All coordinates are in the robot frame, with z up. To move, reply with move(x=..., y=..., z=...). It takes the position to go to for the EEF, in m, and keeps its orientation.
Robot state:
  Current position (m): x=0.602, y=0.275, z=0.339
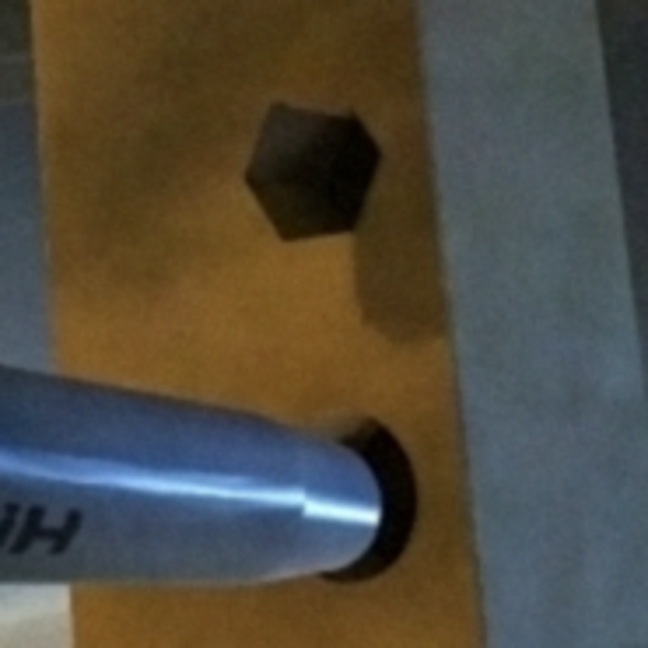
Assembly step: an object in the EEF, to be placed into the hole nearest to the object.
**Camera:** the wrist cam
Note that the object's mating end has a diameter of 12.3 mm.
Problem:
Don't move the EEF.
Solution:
move(x=0.602, y=0.275, z=0.339)
